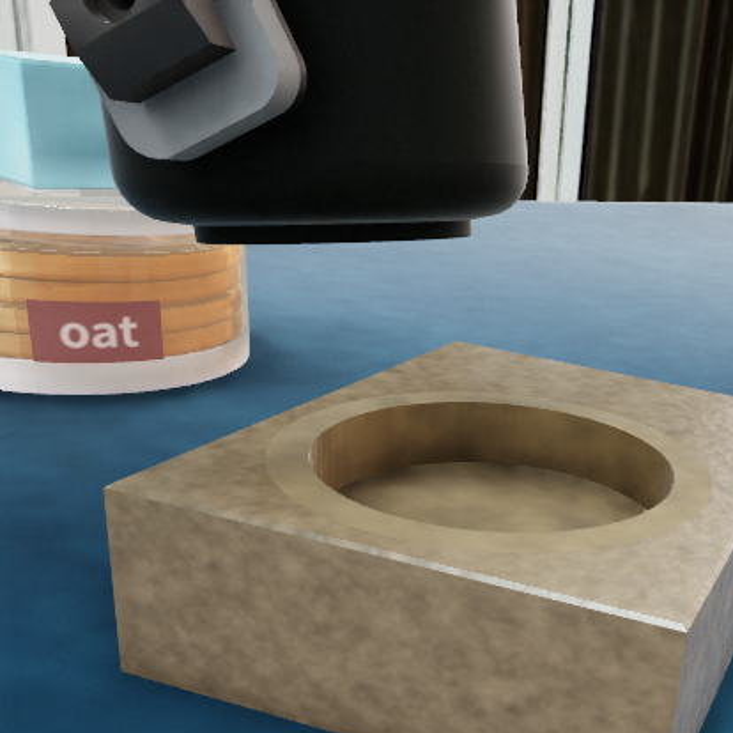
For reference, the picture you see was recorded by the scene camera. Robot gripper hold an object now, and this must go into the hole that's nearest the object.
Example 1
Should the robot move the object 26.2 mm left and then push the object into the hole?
No. That move goes the wrong way. Swing the object's top 7° right and 7° closer to the camera, pivoting on its lower end. Move the object 26.2 mm right. Then guide it straight in.
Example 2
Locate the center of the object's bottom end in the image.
(339, 239)
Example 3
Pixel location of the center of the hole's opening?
(498, 457)
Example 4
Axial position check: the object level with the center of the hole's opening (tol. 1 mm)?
no
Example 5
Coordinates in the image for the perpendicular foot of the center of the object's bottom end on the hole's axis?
(511, 254)
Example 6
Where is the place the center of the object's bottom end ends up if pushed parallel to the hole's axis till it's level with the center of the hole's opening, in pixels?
(339, 452)
